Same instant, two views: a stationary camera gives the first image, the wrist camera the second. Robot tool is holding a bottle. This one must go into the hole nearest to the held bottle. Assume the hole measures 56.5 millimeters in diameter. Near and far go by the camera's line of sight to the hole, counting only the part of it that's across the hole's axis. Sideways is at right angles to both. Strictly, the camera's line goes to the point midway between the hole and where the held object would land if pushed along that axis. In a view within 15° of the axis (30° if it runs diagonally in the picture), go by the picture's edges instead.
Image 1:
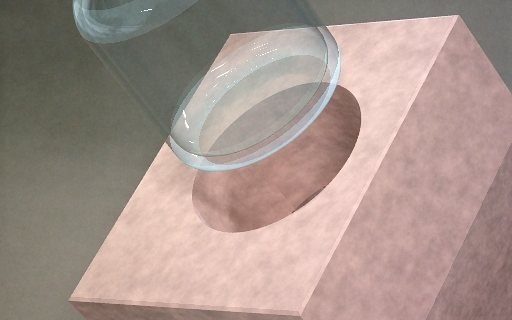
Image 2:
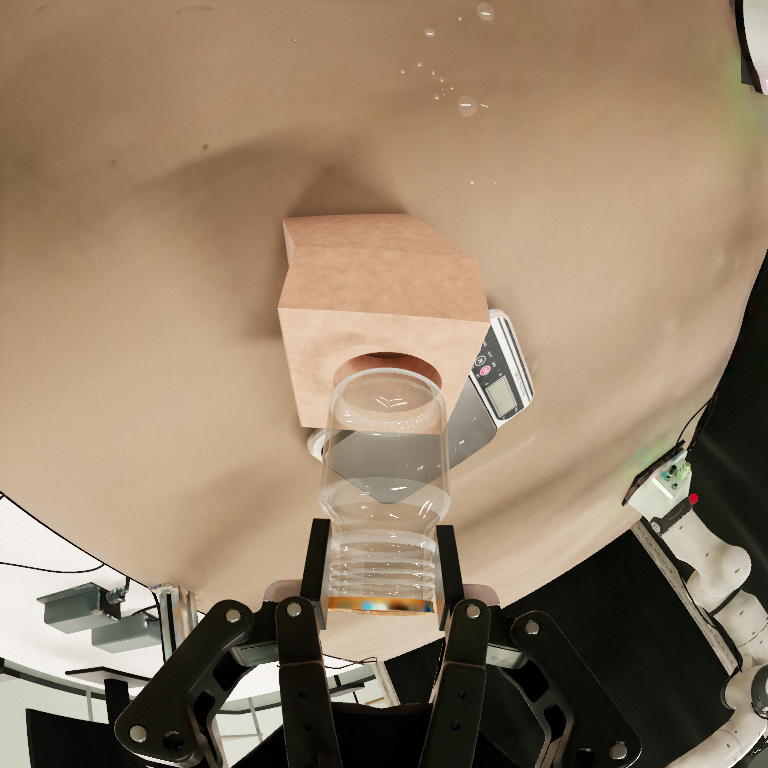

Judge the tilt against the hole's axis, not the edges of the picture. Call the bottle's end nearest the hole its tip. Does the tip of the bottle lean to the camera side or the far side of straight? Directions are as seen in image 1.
It leans to the camera side, by 3°.
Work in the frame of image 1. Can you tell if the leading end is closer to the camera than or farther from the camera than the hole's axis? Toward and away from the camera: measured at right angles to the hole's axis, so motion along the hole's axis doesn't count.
farther
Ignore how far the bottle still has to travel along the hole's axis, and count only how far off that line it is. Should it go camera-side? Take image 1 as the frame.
Yes.
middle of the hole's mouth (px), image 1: (275, 155)
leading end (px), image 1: (263, 108)
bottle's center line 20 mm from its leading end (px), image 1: (226, 58)
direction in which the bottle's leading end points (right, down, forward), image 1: [0.52, 0.68, 0.51]
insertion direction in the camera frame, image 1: [0.53, 0.65, 0.55]
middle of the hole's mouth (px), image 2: (387, 385)
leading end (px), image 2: (388, 398)
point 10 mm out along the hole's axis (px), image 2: (386, 402)
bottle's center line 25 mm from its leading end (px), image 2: (386, 444)
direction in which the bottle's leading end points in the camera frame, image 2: [0.04, -0.80, 0.59]
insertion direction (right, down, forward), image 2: [0.02, -0.83, 0.55]
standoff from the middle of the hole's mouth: 12.0 mm
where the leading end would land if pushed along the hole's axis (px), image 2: (388, 378)
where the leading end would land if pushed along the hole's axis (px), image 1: (285, 136)
